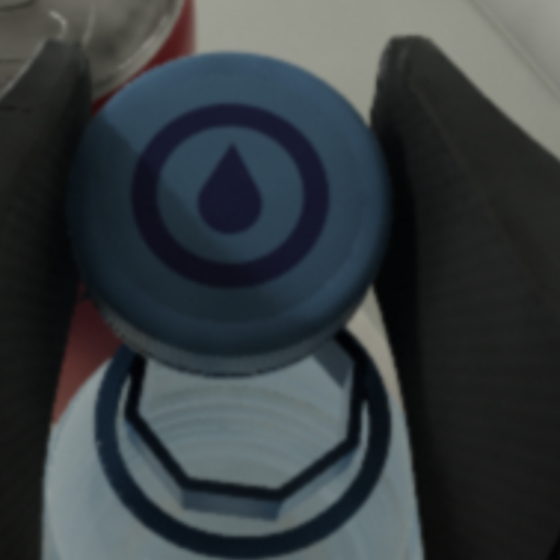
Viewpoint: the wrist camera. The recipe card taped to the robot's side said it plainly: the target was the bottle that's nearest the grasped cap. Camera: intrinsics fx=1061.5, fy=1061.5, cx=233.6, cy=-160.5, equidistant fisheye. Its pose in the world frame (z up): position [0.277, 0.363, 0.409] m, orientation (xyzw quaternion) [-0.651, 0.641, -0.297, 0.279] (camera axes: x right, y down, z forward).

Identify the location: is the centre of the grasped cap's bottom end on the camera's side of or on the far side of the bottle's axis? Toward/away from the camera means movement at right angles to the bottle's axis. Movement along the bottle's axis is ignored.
Far side

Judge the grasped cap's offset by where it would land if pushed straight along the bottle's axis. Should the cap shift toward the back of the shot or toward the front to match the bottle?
Toward the front

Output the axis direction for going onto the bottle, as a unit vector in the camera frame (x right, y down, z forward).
[-0.03, 0.74, 0.67]

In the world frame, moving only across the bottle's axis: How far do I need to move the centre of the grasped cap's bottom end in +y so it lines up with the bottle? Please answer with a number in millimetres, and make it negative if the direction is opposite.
-2.2

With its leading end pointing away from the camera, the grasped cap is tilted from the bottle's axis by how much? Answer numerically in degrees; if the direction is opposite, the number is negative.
11.0

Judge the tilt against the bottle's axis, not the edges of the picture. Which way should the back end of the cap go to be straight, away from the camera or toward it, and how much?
Away from the camera, 11.0 degrees.

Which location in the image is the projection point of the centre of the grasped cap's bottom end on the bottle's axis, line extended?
[249, 367]

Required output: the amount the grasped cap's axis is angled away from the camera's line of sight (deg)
15.9°

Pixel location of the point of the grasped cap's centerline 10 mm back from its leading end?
[229, 204]

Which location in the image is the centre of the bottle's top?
[246, 387]

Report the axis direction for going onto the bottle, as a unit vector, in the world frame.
[0.00, 0.00, -1.00]

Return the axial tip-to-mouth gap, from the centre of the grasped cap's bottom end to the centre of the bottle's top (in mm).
6.3 mm

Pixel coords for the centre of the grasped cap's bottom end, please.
[226, 232]

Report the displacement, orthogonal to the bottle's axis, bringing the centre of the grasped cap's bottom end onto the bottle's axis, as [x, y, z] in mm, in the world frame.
[-15.0, -2.2, 0.0]
